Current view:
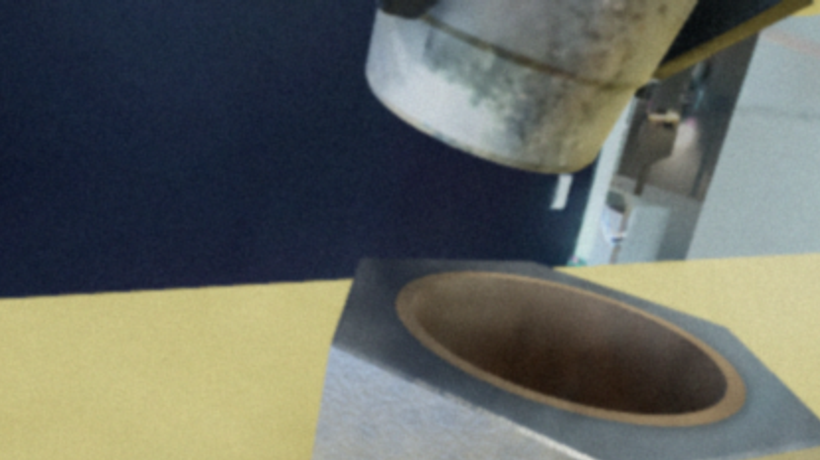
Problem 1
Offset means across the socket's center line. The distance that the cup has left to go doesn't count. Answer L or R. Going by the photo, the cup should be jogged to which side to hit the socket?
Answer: R
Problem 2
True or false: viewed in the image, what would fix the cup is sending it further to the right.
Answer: True
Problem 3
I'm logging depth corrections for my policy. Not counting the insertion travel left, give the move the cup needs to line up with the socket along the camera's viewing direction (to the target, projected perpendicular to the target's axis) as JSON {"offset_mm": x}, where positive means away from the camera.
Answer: {"offset_mm": -13}
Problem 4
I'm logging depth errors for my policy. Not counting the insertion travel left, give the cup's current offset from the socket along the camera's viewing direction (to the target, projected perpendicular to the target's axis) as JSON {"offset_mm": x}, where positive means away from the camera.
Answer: {"offset_mm": 13}
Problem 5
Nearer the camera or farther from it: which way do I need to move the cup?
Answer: Nearer the camera.
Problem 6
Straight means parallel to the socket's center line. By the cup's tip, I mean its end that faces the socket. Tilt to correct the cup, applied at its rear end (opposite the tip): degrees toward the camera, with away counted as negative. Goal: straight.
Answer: -10°
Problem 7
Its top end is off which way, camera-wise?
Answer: Toward the camera.
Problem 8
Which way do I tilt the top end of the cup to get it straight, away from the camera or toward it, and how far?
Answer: Away from the camera, 10 degrees
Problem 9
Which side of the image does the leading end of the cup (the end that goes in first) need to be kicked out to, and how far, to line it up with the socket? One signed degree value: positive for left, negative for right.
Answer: -10°
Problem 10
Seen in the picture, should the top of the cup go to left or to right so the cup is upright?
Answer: left
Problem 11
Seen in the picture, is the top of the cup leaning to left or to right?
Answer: right
